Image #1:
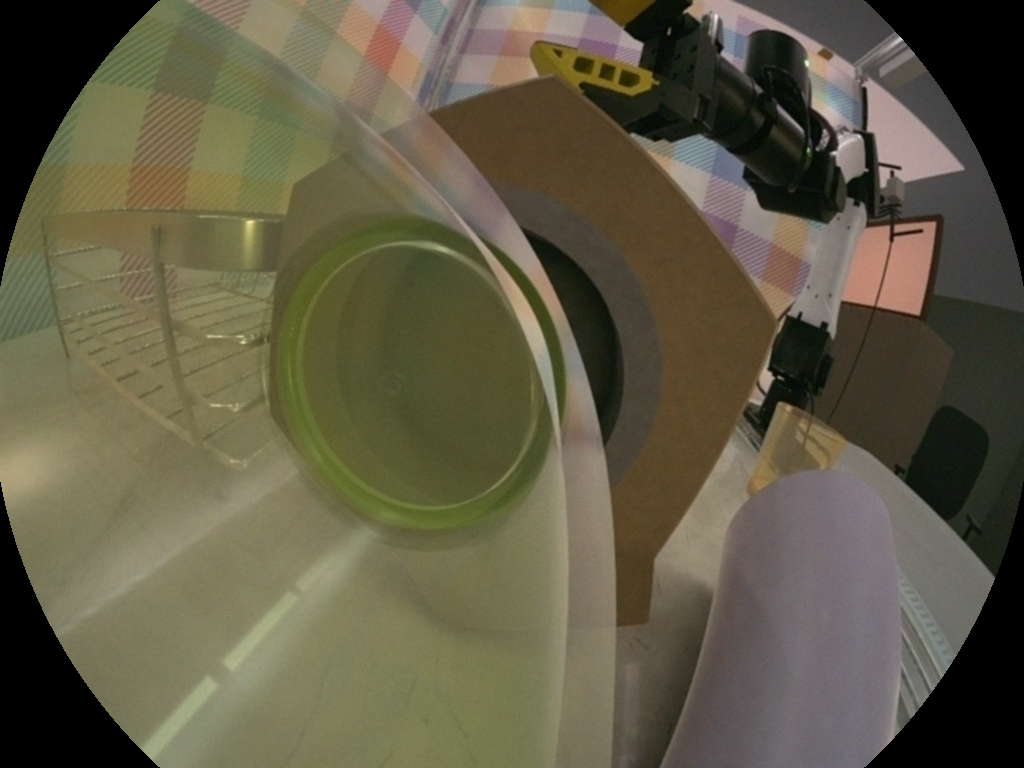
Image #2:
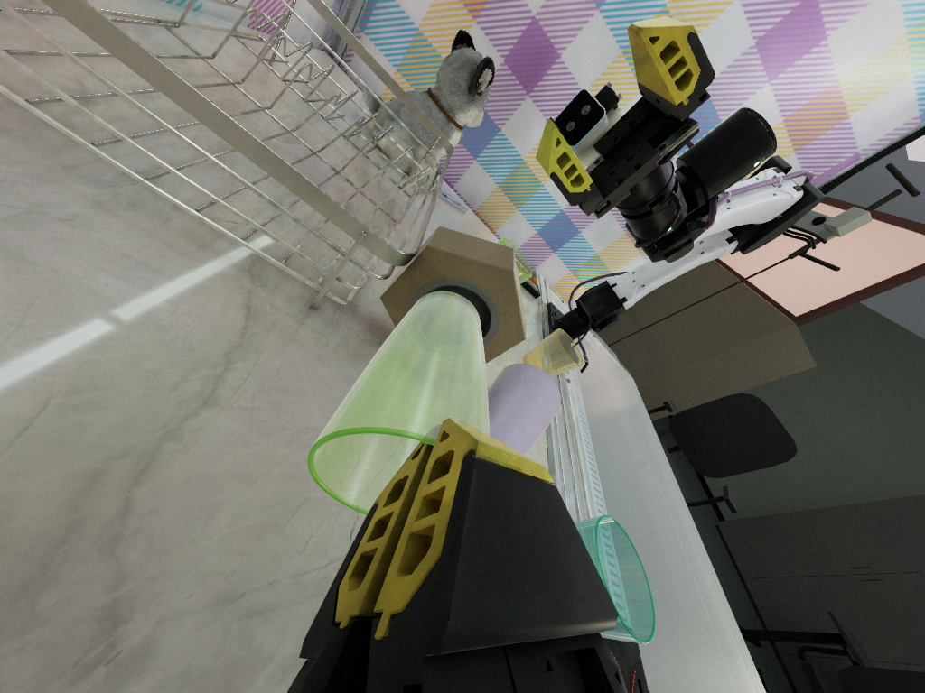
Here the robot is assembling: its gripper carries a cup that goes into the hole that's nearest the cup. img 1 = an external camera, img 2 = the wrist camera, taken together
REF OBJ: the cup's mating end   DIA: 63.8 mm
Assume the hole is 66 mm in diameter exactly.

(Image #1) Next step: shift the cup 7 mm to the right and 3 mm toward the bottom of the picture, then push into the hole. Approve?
Not yet. Tilt the cup's tail end 4° toward the bottom of the picture, pivoting on its leading end. Then make that move, and guide it straight in.
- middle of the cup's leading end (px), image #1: (403, 382)
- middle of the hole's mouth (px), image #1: (461, 379)
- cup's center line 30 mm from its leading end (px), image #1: (282, 442)
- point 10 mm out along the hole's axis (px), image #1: (442, 394)
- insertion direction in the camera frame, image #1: [0.21, -0.29, 0.93]
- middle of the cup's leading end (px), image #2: (445, 321)
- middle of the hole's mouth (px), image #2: (453, 318)
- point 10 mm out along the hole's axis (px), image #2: (452, 325)
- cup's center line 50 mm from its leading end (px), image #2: (434, 360)
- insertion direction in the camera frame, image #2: [0.14, -0.65, 0.75]
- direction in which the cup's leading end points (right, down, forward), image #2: [0.11, -0.61, 0.79]
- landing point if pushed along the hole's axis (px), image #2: (448, 313)
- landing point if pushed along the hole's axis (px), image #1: (431, 366)
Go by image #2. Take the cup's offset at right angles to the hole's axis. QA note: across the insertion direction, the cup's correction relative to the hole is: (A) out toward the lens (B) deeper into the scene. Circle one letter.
B
